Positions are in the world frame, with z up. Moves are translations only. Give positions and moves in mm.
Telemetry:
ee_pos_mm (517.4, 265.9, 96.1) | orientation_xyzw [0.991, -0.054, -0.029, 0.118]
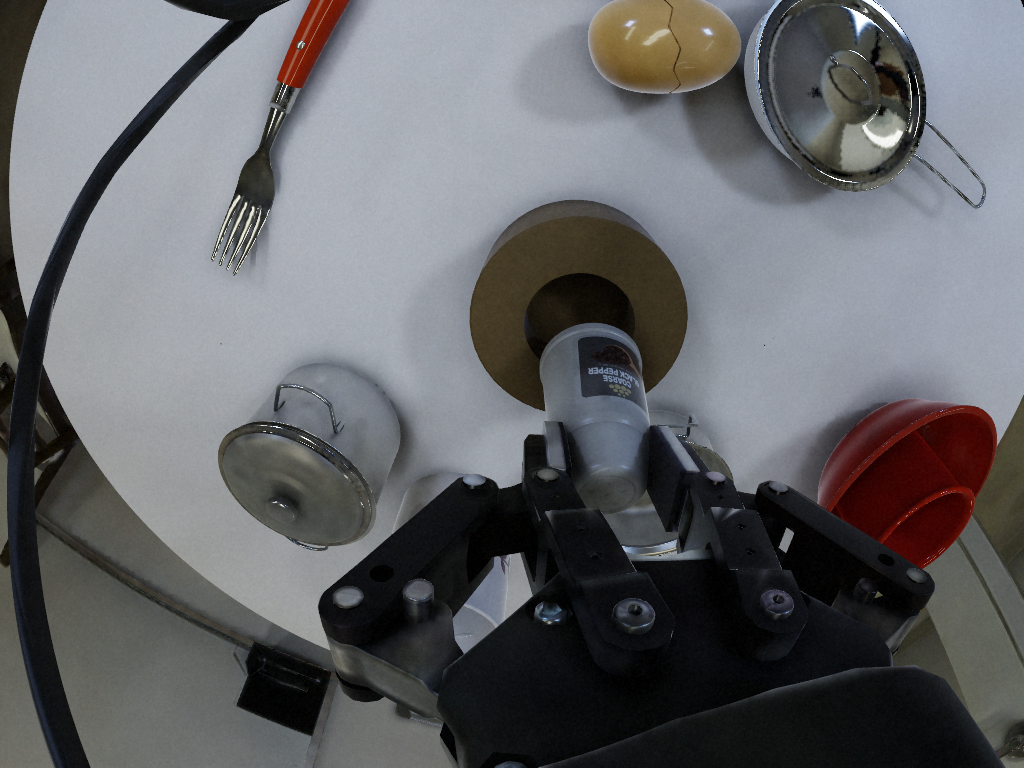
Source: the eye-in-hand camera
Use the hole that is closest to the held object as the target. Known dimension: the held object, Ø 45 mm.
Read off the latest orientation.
[0.991, -0.054, -0.029, 0.118]
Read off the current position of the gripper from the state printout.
(517.4, 265.9, 96.1)
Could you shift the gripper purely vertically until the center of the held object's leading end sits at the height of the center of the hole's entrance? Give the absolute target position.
(517.4, 265.9, 90.9)
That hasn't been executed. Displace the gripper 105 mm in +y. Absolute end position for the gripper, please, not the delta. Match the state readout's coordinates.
(517.4, 370.9, 96.1)
